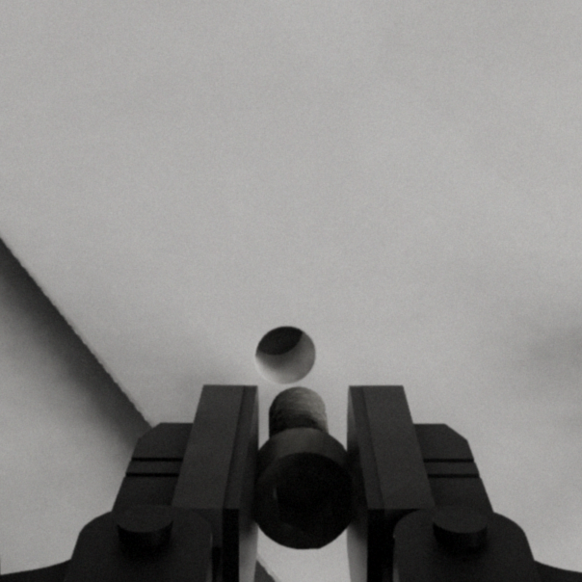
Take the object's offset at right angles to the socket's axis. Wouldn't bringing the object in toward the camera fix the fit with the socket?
Yes
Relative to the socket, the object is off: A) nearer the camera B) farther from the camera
B
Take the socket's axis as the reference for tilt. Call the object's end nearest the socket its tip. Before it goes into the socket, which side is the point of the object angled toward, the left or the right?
It's angled toward the right.
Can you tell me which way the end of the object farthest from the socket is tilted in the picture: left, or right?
Left
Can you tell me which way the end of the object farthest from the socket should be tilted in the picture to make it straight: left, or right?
Right
